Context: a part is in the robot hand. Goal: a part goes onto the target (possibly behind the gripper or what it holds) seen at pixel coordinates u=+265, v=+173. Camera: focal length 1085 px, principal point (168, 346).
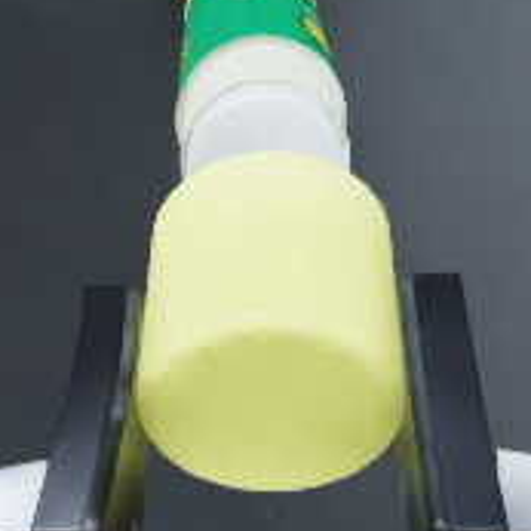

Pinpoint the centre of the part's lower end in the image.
(270, 246)

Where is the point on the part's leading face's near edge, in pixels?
(257, 150)

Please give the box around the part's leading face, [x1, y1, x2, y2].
[153, 150, 389, 327]

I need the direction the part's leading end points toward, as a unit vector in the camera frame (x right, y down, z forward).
[0.07, -0.73, 0.68]

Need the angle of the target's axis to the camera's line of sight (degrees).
21.4°

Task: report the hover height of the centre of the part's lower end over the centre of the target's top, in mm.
30 mm

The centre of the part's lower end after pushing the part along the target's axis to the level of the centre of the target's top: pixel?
(262, 164)

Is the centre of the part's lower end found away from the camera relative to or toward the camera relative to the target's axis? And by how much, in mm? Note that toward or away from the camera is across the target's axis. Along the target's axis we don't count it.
Toward, 2 mm

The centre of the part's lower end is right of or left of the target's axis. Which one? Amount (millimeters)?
0 mm

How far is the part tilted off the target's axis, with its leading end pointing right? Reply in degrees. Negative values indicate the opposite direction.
3.9

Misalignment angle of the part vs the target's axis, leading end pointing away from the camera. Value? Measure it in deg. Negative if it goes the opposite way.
-16.1

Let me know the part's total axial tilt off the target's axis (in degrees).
16.5°
